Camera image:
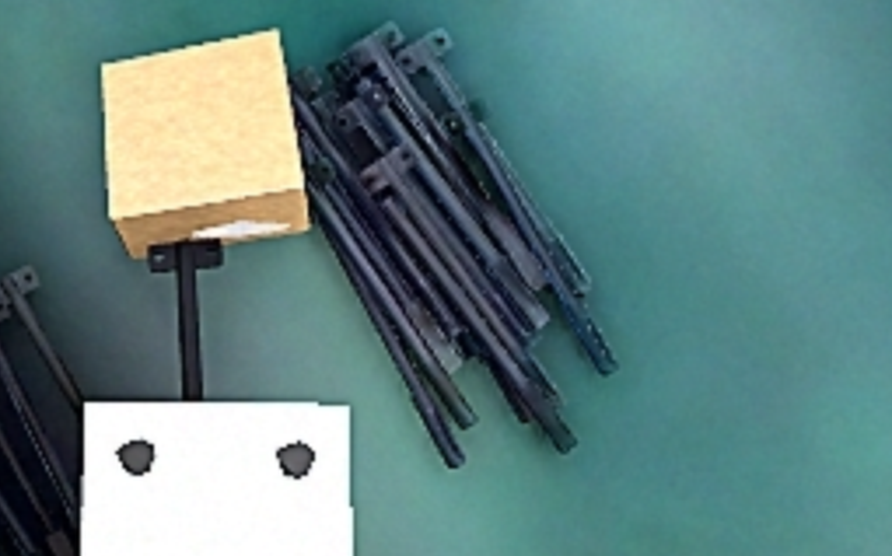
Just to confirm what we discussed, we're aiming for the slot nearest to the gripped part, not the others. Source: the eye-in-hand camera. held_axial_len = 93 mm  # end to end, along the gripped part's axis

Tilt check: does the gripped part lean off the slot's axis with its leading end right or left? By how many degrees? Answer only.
2° right

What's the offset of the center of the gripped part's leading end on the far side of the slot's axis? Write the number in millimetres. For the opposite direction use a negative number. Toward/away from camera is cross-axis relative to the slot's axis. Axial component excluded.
1.1
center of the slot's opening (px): [240, 229]
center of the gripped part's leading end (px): [184, 241]
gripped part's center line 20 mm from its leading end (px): [188, 315]
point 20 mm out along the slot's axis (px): [250, 302]
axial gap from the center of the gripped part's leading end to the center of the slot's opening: 1.2 mm
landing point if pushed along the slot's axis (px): [184, 237]
